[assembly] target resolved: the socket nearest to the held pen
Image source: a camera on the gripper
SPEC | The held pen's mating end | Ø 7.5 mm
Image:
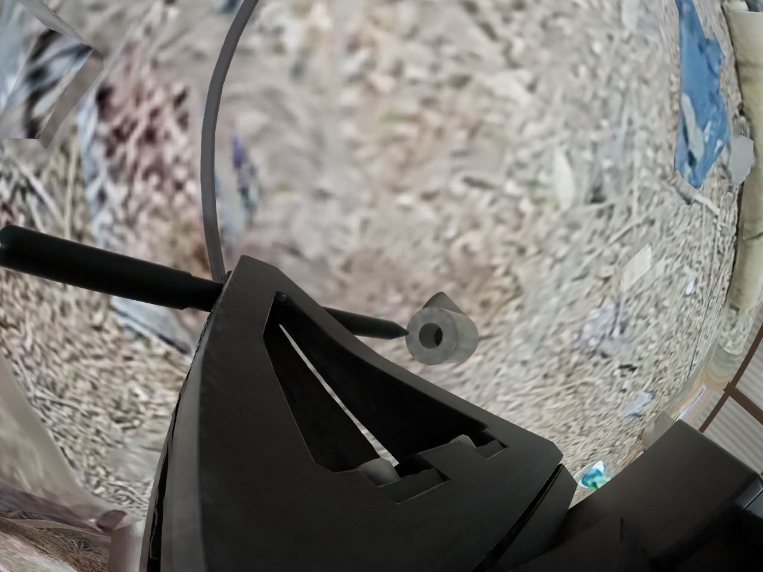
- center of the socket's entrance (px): (430, 335)
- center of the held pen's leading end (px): (409, 333)
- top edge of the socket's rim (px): (431, 322)
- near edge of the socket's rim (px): (442, 337)
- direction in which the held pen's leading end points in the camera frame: [0.61, 0.20, 0.76]
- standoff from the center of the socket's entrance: 20.6 mm
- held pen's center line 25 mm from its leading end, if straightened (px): (374, 329)
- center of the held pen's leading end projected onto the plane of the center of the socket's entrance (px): (430, 335)
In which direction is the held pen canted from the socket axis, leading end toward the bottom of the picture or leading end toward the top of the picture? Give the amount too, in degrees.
2° down
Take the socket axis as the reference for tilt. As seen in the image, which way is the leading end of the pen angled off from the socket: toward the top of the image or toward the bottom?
bottom
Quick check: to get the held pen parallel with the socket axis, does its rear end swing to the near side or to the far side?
near side
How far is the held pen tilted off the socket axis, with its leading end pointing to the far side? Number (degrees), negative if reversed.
-5
